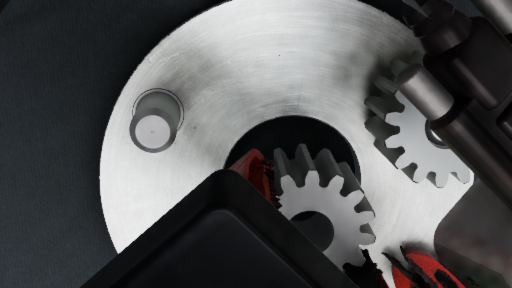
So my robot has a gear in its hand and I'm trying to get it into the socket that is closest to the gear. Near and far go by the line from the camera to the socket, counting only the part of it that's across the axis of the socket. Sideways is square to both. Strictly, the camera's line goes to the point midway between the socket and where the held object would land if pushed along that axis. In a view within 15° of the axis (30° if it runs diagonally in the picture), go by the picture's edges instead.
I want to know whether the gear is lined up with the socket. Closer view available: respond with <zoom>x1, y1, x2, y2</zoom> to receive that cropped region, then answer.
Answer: <zoom>180, 28, 440, 288</zoom>
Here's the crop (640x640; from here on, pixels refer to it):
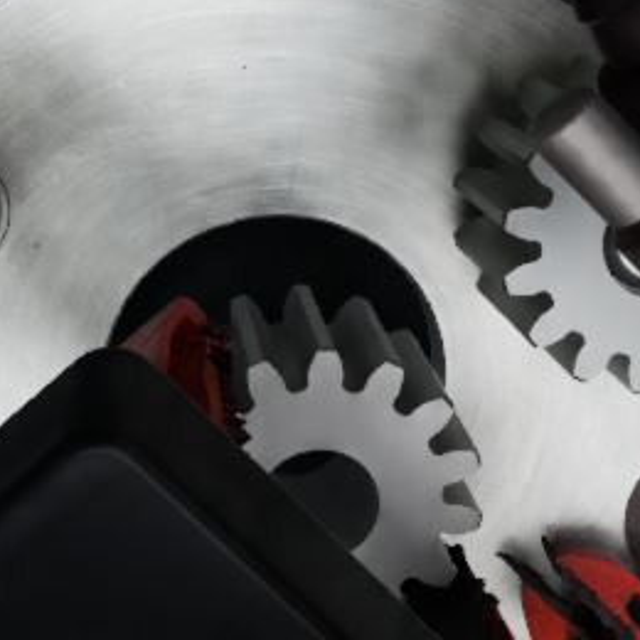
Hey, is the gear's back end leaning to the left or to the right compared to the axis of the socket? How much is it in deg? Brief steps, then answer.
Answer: Leading end at (293, 426)
20 mm back along its center line: (311, 487)
If it were straight, that would be at (316, 481)
The difference has a component of 6.1 px to the left
At about 7.75 px/mm, that's 6.1 / 7.75 = 0.8 mm
Its back end leans asin(0.8 / 20) = 2° that way, so its leading end points to the right
Final answer: 2° left
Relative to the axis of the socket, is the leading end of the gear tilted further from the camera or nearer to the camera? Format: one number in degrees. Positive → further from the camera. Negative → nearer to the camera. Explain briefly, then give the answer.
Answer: If it were straight, the gear would be seen about 23° from end-on
It's seen about 24° from end-on
Its back end leans 24 - 23 = 1° further from the camera, so its leading end points nearer to the camera
Final answer: -1
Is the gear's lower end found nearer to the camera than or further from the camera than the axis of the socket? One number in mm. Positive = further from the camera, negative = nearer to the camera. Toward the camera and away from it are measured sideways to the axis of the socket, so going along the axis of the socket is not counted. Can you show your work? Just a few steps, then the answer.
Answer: Leading end at (293, 426), socket at (274, 384)
Gap along the axis ≈ 10.5 mm
Pushed straight in, it lands at (282, 401)
Its miss has a component of 18.5 px further from the camera
Scale that way ≈ 6.32 px/mm
Offset = 18.5 / 6.32 = 2.9 mm
Final answer: 2.9
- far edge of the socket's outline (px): (334, 528)
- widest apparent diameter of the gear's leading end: 298 px
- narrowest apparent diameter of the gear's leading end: 272 px
